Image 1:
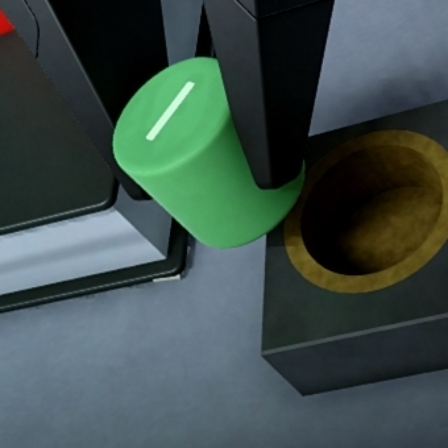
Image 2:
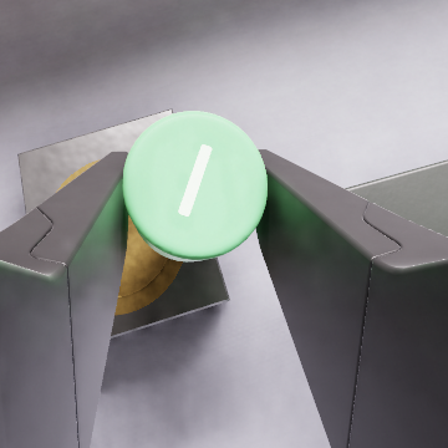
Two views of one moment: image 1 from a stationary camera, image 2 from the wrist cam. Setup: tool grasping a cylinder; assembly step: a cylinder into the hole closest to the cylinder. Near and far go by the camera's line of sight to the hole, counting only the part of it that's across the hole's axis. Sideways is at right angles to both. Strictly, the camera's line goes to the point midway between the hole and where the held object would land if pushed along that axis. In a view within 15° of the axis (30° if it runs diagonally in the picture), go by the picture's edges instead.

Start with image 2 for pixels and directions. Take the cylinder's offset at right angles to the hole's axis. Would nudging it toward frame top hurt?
Yes

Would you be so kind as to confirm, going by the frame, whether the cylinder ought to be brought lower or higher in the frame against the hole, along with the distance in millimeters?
Lower, 6 mm

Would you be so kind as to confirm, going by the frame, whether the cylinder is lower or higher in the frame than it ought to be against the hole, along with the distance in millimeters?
Higher, 6 mm

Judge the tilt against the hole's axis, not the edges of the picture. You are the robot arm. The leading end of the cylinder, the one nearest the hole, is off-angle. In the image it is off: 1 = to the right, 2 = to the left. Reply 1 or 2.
2

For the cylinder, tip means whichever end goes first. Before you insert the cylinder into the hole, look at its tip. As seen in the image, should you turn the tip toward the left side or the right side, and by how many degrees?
The right side, 5.5 degrees

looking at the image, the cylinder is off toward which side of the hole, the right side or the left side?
the right side

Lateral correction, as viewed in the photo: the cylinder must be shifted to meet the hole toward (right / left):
Left

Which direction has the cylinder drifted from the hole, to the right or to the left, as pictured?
It has drifted to the right.
